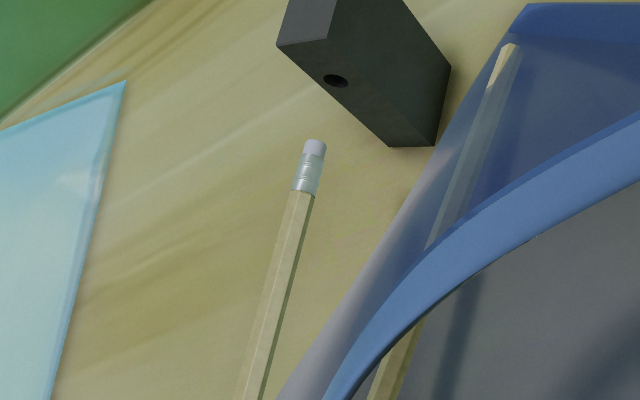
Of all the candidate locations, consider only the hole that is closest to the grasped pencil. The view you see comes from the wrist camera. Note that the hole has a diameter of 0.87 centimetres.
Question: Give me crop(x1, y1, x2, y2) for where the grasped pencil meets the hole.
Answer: crop(200, 0, 450, 250)
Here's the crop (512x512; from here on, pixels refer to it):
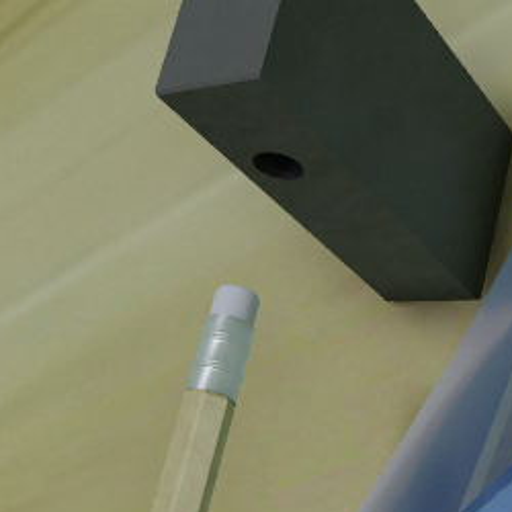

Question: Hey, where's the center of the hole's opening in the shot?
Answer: [278, 166]

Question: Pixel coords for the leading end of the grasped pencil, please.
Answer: [239, 293]

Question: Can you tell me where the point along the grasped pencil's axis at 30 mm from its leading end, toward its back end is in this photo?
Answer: [189, 474]

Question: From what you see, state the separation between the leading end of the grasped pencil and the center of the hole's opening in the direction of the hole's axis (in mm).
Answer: 25 mm

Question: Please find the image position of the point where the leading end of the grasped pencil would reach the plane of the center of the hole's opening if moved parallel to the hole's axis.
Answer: [277, 151]

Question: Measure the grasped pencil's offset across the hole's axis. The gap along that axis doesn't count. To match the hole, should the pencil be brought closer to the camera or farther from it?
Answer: Farther

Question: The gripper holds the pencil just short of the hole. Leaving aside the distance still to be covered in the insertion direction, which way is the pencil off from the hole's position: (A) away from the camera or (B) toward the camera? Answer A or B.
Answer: B

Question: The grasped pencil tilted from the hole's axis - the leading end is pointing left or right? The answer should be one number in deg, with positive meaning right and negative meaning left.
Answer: 0

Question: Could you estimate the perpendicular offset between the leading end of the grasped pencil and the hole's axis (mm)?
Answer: 5 mm
